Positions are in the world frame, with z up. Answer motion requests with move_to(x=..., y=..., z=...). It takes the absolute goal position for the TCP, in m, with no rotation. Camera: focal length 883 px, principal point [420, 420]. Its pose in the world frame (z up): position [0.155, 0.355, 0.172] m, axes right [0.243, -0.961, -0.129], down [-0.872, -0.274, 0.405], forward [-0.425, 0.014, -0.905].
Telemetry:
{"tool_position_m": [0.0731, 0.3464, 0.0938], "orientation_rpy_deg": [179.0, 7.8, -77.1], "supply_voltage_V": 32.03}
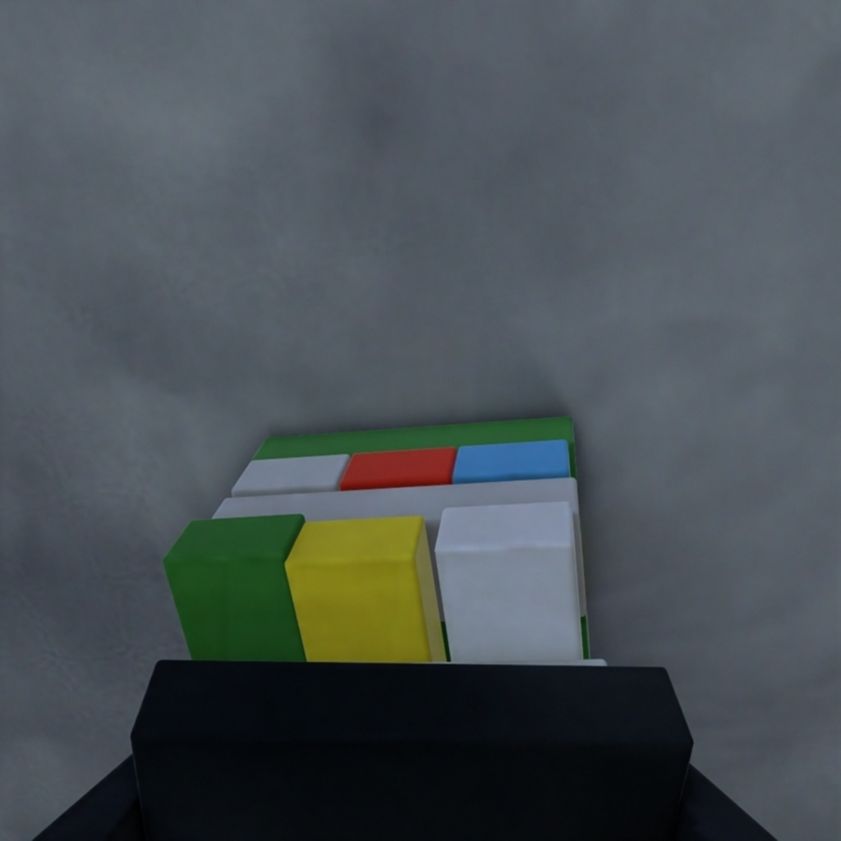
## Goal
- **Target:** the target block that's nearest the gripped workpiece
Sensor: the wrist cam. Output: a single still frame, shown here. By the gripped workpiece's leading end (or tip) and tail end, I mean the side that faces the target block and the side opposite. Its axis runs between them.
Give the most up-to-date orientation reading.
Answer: [179.0, 7.8, -77.1]

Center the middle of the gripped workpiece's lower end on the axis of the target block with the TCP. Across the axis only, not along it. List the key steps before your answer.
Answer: Now at [0.0731, 0.3464, 0.0938]
Move by [-0.0024, 0.0088, 0.0000]
x: 0.0731 - 0.0024 = 0.0707
y: 0.3464 + 0.0088 = 0.3552
z: 0.0938 + 0.0000 = 0.0938
Final answer: move_to(x=0.0707, y=0.3552, z=0.0938)
